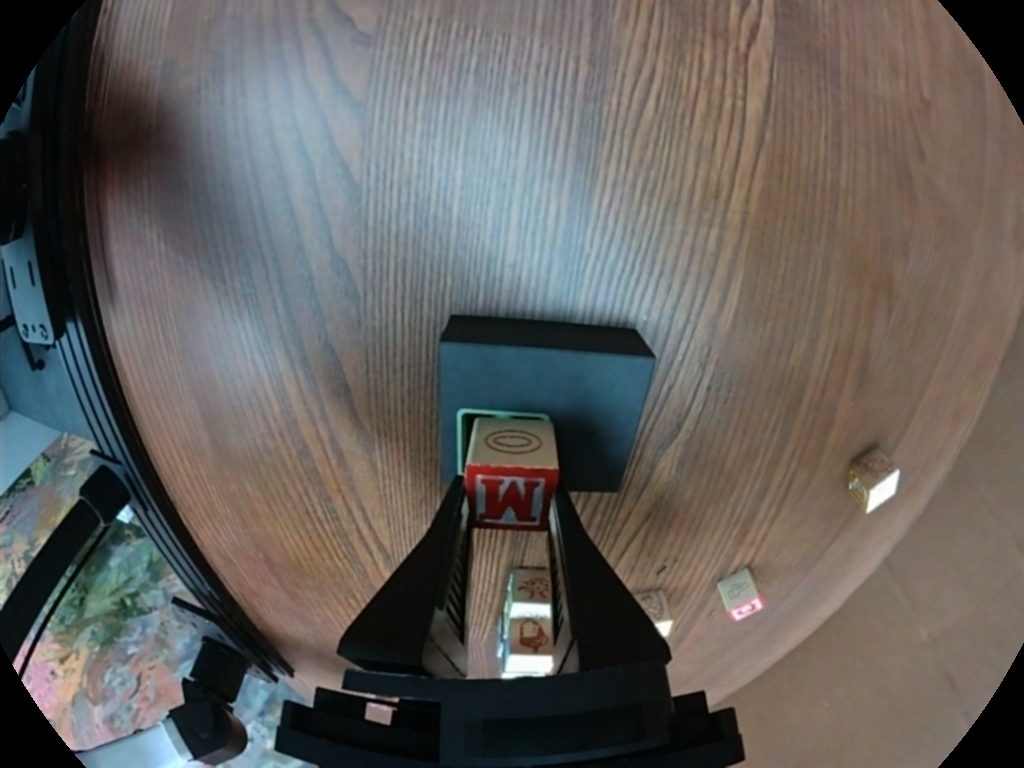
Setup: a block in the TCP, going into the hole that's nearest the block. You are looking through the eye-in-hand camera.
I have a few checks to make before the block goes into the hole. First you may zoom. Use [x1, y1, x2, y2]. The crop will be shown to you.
[390, 350, 560, 520]
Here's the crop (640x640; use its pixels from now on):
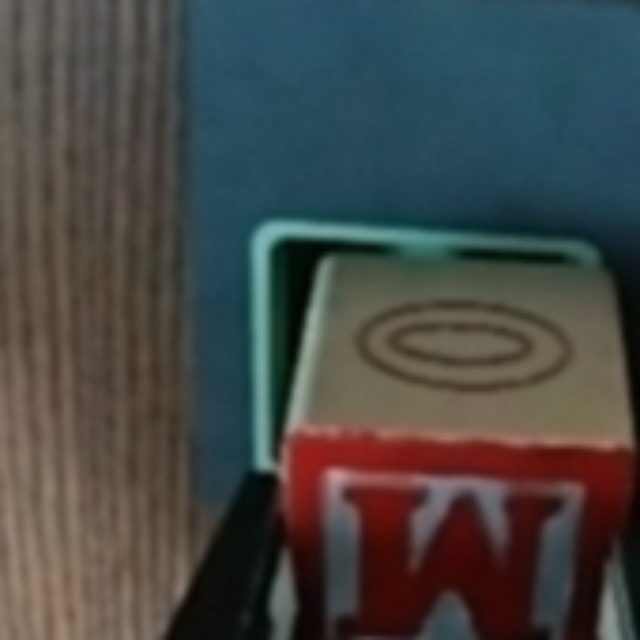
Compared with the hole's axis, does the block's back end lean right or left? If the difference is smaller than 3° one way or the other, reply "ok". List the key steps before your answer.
Leading end at (461,376)
30 mm back along its center line: (453,570)
If it were straight, that would be at (458,581)
The difference has a component of 5.6 px left
At about 11.11 px/mm, that's 5.6 / 11.11 = 0.5 mm
Its back end leans asin(0.5 / 30) = 1° that way, so its leading end points right
Final answer: ok
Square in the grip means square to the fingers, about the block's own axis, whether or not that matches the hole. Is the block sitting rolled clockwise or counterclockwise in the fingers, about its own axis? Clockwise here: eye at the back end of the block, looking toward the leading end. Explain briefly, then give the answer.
Across its leading end, its midline runs from (320,368) to (602,383)
Square in the fingers, that would run from (320,377) to (603,374)
So it's rolled about 4° clockwise
Final answer: clockwise
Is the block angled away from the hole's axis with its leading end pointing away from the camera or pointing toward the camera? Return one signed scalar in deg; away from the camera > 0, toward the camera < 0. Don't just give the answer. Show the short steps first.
Leading end at (461,376)
30 mm back along its center line: (453,570)
If it were straight, that would be at (458,581)
The difference has a component of 11.2 px toward the camera
At about 7.56 px/mm, that's 11.2 / 7.56 = 1.5 mm
Its back end leans asin(1.5 / 30) = 3° that way, so its leading end points away from the camera
Final answer: 3
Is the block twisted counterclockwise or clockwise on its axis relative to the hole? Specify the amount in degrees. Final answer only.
counterclockwise, 2°
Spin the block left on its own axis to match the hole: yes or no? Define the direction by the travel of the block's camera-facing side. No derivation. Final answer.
no
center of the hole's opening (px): (418,369)
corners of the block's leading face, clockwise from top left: (319,248), (616,263), (589,490), (320,476)
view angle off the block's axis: 36°
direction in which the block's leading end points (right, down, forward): [0.03, -0.44, 0.90]
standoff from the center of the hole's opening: 1.2 mm
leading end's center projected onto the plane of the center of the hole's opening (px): (461,369)
